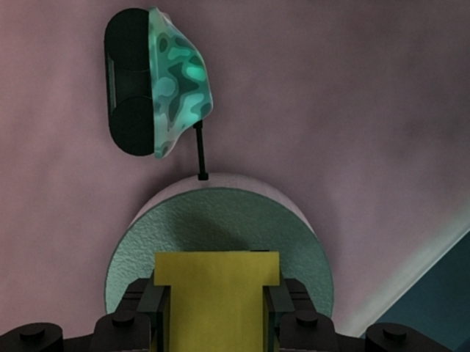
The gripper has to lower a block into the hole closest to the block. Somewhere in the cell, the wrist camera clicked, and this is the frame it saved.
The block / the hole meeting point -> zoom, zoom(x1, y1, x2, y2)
zoom(120, 132, 340, 352)
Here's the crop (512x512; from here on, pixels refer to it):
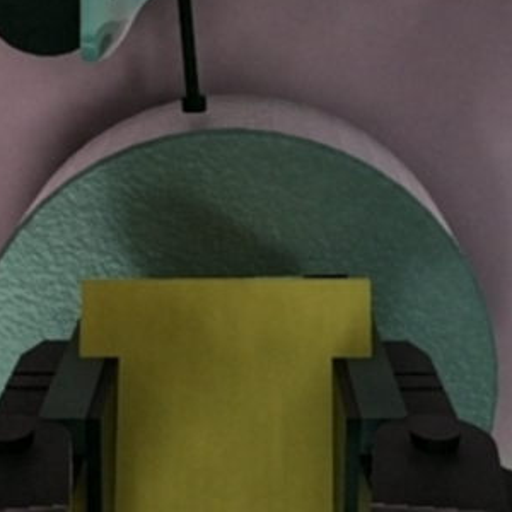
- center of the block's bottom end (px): (227, 391)
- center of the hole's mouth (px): (231, 390)
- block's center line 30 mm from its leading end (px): (225, 416)
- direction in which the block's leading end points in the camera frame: [-0.03, 0.15, 0.99]
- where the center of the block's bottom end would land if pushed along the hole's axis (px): (229, 349)
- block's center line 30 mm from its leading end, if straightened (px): (221, 503)
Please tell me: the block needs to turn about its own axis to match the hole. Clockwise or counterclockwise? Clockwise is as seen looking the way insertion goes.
counterclockwise
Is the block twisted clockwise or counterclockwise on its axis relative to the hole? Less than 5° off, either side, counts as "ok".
ok
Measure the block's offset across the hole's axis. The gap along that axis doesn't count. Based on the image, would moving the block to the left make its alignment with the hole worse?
Yes
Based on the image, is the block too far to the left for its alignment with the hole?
Yes
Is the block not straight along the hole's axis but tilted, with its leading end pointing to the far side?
yes
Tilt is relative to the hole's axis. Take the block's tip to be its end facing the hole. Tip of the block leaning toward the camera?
No
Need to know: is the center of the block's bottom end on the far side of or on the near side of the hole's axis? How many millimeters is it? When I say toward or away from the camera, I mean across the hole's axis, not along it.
near side, 7.1 mm
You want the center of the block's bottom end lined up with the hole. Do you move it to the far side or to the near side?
far side
